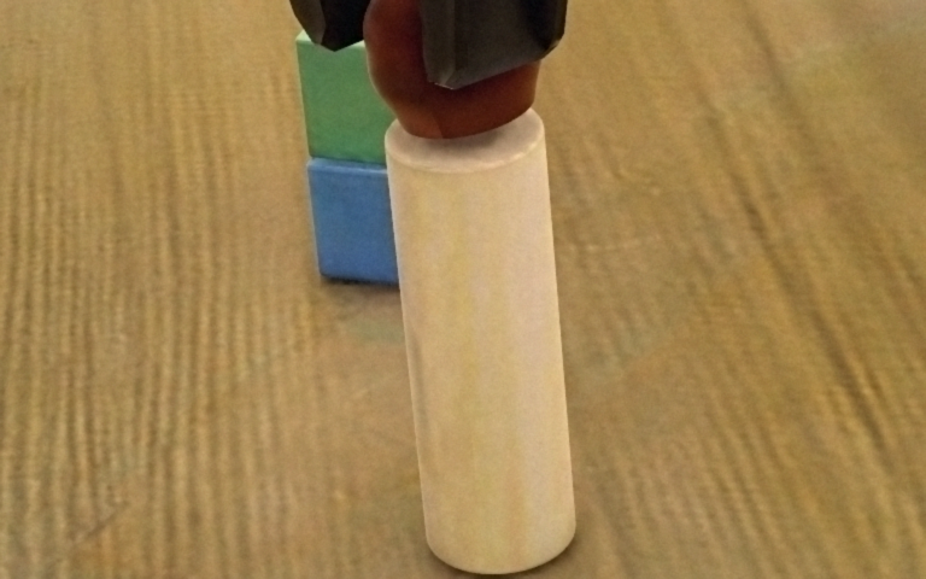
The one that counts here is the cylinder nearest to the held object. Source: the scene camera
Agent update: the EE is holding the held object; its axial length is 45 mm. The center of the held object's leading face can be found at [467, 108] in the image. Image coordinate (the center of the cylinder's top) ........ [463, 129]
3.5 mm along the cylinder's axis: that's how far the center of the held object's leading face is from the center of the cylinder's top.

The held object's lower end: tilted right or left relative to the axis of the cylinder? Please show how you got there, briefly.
Lower end at [467, 108]
10 mm back along its center line: [456, 58]
If it were straight, that would be at [463, 59]
The difference has a component of 6.7 px left
At about 5.5 px/mm, that's 6.7 / 5.5 = 1.2 mm
Its upper end leans asin(1.2 / 10) = 7° that way, so its lower end points right
Answer: Right
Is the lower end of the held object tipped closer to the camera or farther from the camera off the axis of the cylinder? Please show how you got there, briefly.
If it were straight, the held object would be seen about 63° from end-on
It's seen about 67° from end-on
Its upper end leans 67 - 63 = 4° farther from the camera, so its lower end points closer to the camera
Answer: Closer
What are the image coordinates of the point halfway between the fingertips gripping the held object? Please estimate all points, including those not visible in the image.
[433, 57]
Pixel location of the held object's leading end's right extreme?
[537, 93]
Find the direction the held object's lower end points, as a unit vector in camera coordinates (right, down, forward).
[0.21, 0.88, 0.43]
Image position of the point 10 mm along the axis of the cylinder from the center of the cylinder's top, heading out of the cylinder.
[459, 80]
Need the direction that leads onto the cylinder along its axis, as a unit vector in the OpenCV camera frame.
[0.08, 0.86, 0.50]
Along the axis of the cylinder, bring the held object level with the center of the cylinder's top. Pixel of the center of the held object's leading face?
[469, 125]
